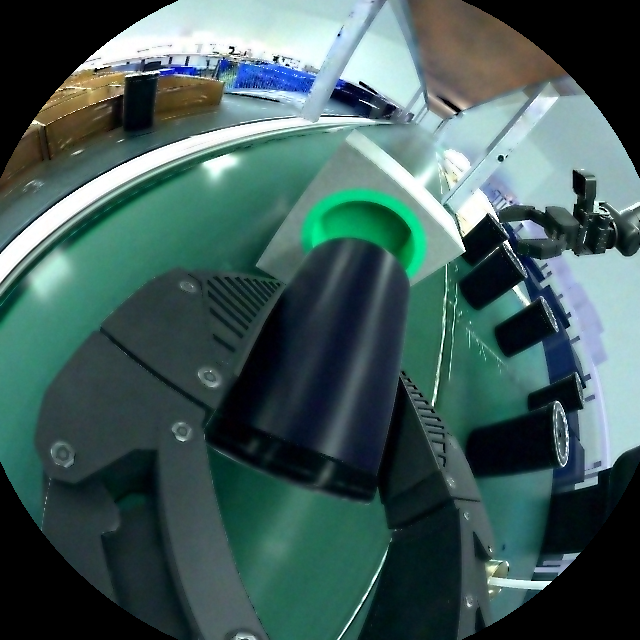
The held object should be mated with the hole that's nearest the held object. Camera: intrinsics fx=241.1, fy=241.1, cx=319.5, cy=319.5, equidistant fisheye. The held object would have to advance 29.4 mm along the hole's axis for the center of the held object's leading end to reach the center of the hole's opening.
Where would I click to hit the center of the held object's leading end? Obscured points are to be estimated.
x=354, y=285

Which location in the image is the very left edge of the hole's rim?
x=311, y=239

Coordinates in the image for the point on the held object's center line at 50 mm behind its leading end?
x=325, y=363

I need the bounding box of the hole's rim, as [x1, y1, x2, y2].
[312, 200, 414, 284]

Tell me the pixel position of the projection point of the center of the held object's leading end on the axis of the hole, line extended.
x=356, y=280

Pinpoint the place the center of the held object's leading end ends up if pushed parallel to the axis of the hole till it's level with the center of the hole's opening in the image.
x=360, y=253

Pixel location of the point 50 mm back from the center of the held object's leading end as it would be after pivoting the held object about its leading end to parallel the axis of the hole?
x=336, y=369

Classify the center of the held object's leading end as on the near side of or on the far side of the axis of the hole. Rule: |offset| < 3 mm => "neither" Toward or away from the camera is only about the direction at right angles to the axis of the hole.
far side

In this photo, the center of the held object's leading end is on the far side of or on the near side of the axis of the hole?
far side

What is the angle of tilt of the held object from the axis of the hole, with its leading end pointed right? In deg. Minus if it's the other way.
6

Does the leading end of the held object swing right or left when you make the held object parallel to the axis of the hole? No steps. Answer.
left

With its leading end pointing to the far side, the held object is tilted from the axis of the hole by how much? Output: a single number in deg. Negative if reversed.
3

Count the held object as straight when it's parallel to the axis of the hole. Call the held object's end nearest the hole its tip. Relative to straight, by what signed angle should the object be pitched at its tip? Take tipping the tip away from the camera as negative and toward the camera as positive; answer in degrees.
+3°
